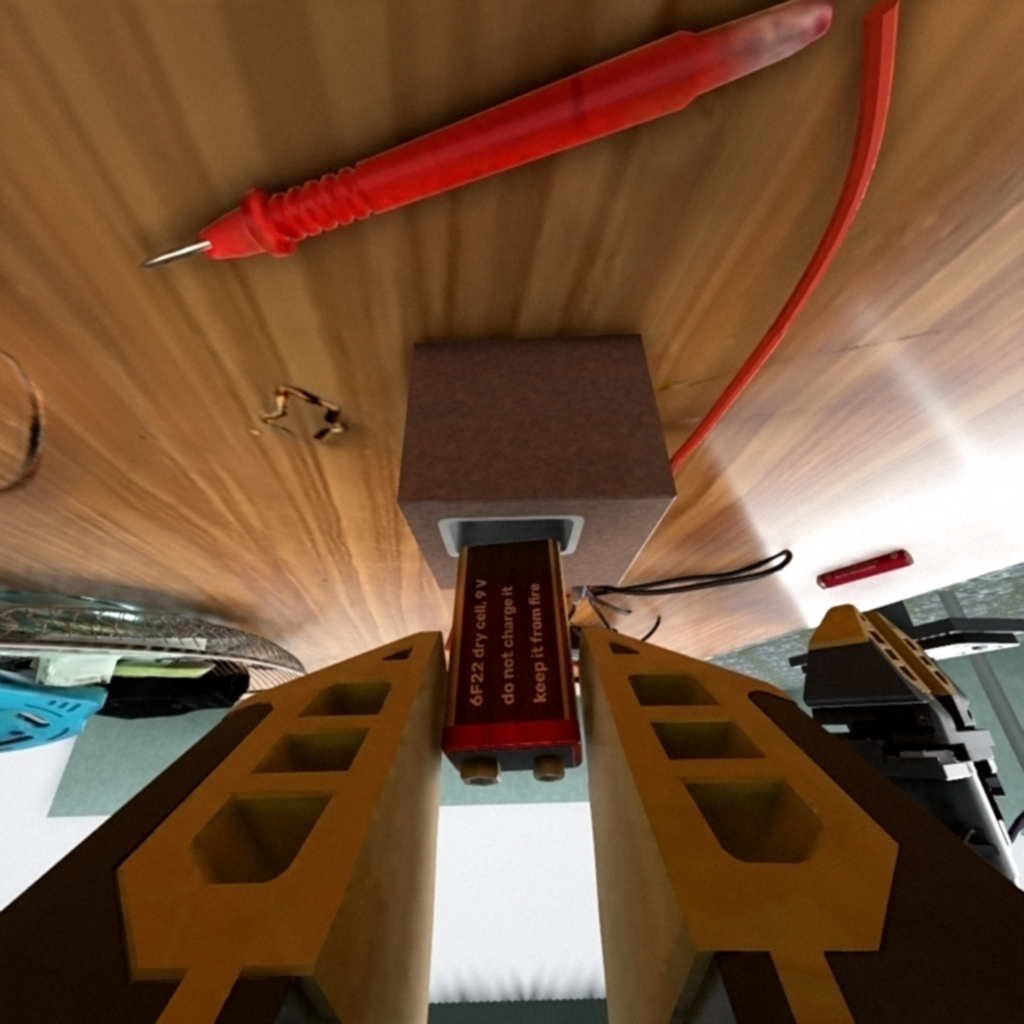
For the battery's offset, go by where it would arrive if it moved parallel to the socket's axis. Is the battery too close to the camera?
No.
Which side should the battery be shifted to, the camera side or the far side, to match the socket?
The camera side, 6.1 mm.
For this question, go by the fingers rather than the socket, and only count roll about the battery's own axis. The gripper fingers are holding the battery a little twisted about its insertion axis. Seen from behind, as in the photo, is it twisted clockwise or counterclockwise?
Counterclockwise
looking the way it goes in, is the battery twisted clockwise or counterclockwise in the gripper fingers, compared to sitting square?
counterclockwise
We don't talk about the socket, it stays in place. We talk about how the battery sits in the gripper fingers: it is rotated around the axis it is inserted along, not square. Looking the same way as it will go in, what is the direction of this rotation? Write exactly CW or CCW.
CCW
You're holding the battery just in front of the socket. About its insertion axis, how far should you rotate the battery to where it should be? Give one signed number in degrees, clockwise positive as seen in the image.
+6.8°
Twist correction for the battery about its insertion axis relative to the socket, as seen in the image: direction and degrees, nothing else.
clockwise 6.8°
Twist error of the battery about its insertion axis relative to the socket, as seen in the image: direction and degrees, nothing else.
counterclockwise 6.8°
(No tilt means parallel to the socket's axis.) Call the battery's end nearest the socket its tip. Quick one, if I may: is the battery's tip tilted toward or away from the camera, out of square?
Away
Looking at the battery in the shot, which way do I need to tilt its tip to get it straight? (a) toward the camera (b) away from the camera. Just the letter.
a
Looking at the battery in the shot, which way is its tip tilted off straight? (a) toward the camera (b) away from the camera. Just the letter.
b
